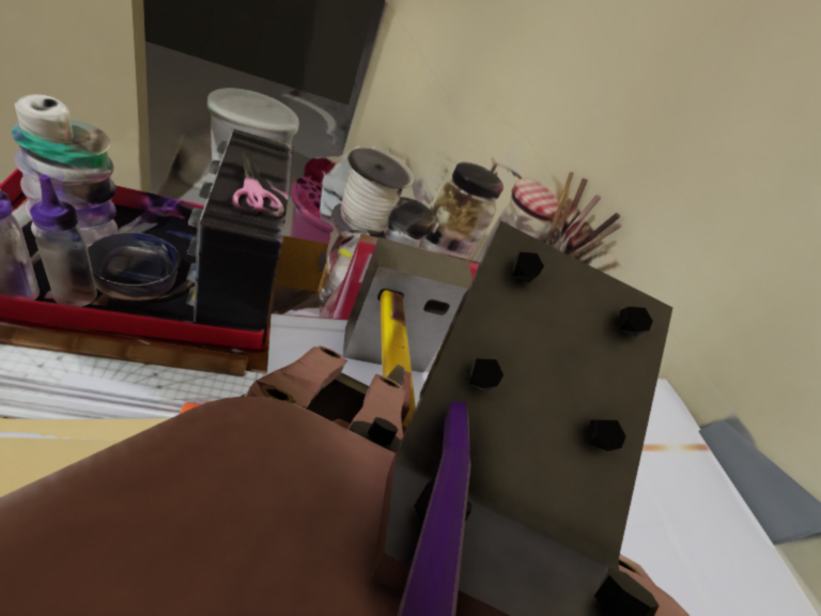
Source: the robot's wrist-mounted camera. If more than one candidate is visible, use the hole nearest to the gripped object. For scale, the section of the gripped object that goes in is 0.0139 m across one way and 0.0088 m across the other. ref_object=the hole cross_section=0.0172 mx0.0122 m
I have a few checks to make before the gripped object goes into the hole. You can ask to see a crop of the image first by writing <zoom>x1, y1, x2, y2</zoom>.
<zoom>330, 260, 440, 370</zoom>
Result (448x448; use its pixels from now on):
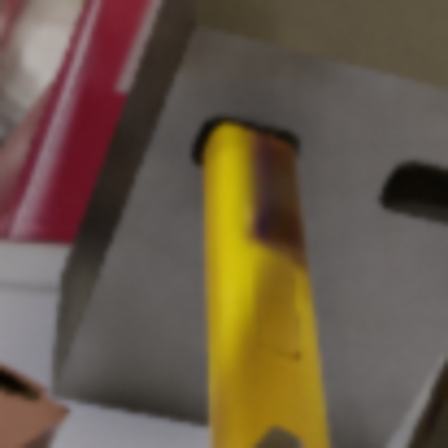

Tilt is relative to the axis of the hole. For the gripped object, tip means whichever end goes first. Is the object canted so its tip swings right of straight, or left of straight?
Left

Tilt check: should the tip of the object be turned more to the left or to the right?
right

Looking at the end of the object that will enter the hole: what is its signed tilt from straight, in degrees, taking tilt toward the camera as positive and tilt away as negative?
-12.4°

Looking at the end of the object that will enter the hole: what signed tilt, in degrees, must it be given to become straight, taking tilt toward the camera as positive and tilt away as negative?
12.4°

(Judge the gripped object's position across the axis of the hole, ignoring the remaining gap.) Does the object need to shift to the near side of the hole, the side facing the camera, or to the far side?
far

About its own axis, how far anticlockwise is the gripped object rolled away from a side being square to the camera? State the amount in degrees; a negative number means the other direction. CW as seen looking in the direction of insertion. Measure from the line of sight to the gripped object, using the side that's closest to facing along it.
-25.1
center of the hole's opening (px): [245, 150]
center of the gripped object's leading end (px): [248, 149]
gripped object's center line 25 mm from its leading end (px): [254, 234]
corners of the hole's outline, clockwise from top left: [207, 111], [306, 135], [283, 186], [185, 164]
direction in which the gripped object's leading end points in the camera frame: [-0.07, -0.52, 0.85]
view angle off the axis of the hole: 42.3°
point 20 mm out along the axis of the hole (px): [247, 235]
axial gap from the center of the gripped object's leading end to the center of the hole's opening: 9.4 mm
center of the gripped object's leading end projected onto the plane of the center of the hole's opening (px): [248, 110]
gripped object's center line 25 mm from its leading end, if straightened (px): [250, 263]
